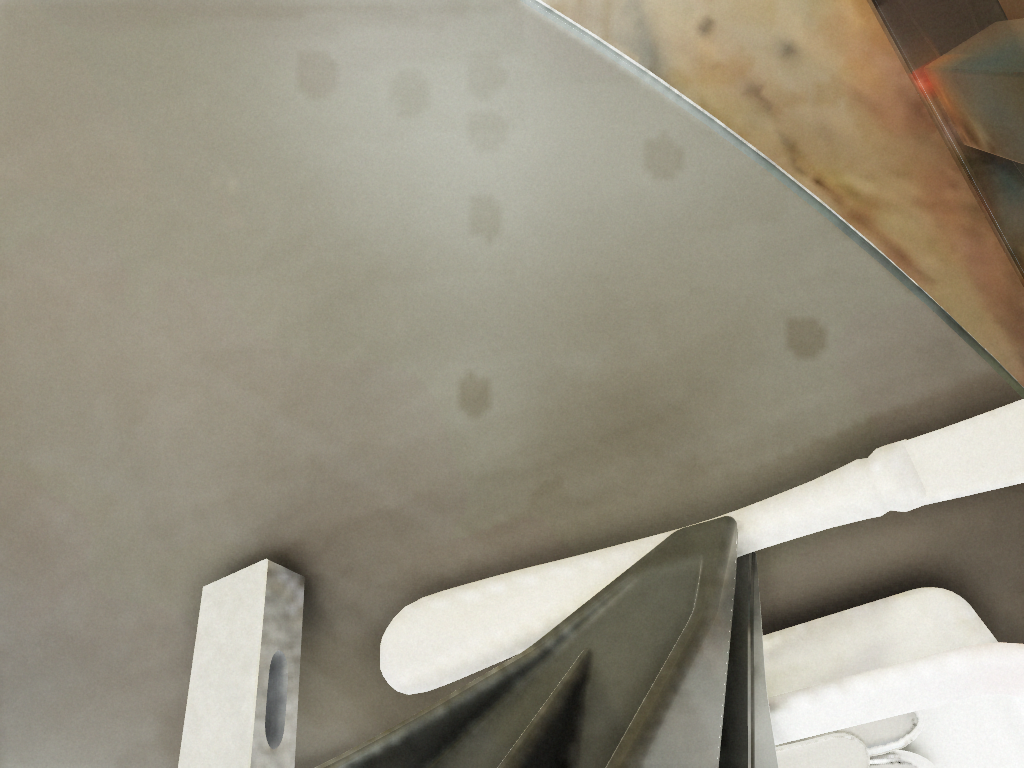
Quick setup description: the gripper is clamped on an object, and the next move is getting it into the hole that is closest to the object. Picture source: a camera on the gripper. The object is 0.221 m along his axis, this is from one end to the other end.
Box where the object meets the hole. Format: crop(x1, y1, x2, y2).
crop(140, 258, 650, 768)
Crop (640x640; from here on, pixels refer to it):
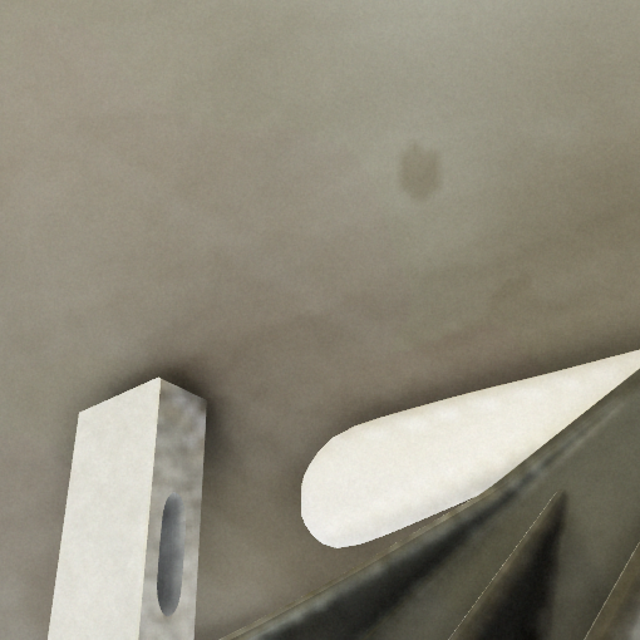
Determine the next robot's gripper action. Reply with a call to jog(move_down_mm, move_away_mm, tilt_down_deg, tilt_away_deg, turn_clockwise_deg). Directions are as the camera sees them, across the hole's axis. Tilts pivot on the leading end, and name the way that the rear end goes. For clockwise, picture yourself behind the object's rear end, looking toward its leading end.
jog(0.3, -10.9, 0, 2, 0)
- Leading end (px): (303, 502)
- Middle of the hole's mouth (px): (171, 552)
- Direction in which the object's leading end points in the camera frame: [-0.83, 0.40, 0.38]
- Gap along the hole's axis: 22.0 mm
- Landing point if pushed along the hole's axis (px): (210, 536)
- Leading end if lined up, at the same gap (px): (268, 517)
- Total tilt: 2°
